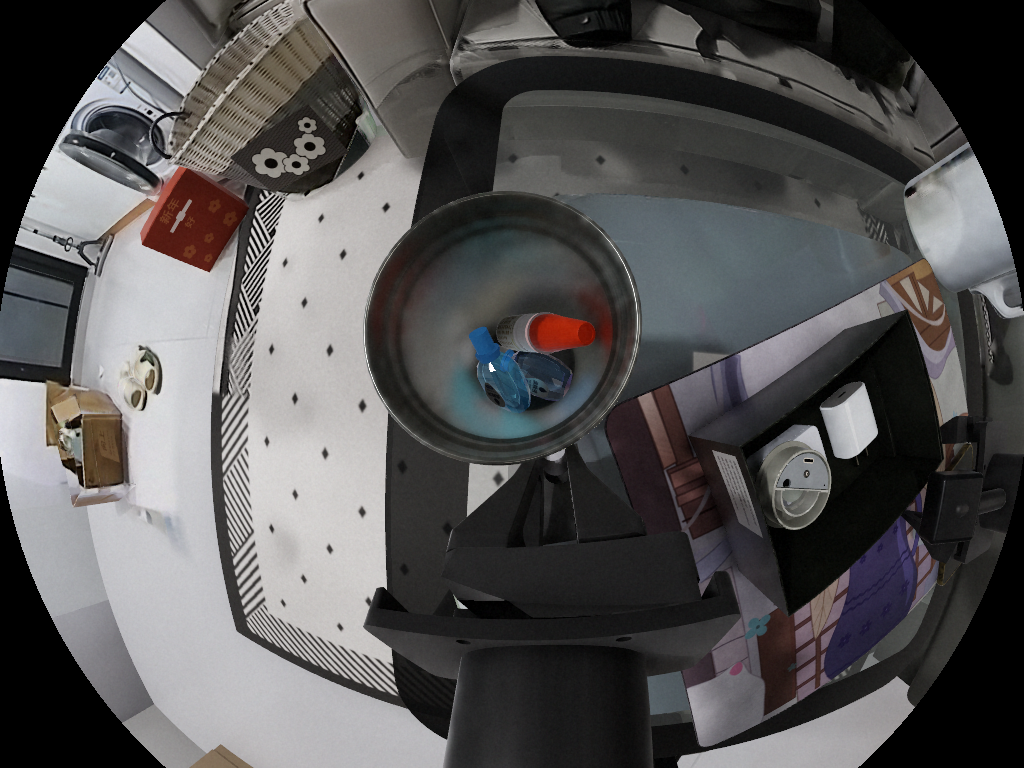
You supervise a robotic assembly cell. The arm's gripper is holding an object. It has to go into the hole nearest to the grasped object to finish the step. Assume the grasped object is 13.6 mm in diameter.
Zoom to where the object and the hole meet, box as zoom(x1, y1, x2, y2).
zoom(510, 420, 610, 520)
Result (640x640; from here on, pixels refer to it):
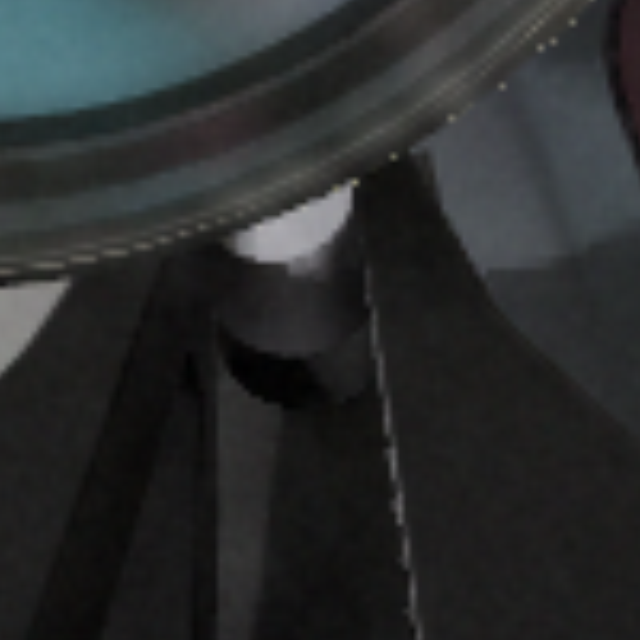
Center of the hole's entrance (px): [308, 323]
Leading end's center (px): [296, 276]
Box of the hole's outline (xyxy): [216, 242, 401, 408]
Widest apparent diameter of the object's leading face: 176 px
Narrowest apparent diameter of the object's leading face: 153 px
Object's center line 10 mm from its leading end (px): [282, 220]
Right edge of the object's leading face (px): [382, 257]
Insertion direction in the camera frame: [0.19, 0.60, 0.77]
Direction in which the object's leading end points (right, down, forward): [0.21, 0.61, 0.77]
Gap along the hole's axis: 15 mm
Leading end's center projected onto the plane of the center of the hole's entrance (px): [311, 349]
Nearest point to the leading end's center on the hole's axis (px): [293, 250]

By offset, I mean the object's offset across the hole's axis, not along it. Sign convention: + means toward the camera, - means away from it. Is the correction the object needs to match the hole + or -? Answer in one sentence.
The correction is -.

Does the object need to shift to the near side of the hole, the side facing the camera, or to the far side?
far

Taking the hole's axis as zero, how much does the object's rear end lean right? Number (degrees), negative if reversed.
-1
